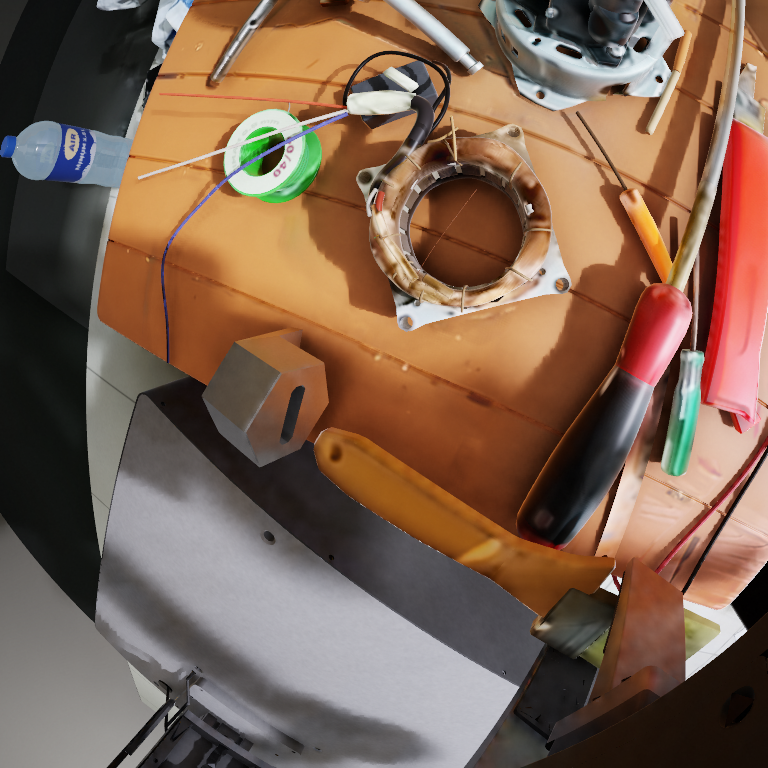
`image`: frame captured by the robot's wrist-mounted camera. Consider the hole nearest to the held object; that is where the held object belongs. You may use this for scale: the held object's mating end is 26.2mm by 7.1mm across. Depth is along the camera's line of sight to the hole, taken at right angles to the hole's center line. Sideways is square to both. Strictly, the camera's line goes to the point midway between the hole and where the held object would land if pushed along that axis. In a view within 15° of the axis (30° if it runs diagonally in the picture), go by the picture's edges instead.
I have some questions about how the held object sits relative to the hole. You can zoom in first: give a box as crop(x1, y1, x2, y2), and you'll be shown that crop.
crop(220, 320, 500, 600)
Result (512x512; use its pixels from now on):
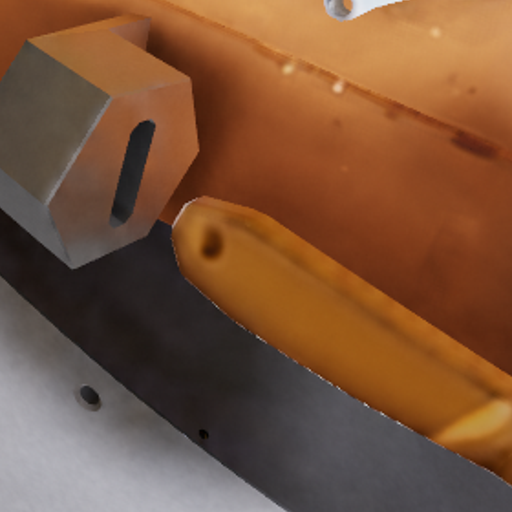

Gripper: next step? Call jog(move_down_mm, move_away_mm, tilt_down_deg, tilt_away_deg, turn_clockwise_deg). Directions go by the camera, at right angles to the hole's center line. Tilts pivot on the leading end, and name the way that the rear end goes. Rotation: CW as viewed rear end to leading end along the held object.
jog(-2.0, -13.0, -1, 0, 1)
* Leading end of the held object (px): (177, 219)
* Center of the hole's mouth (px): (131, 175)
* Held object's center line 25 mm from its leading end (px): (265, 280)
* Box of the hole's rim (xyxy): [109, 119, 154, 227]
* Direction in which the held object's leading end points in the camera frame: [-0.80, -0.47, 0.37]
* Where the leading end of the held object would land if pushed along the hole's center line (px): (150, 199)
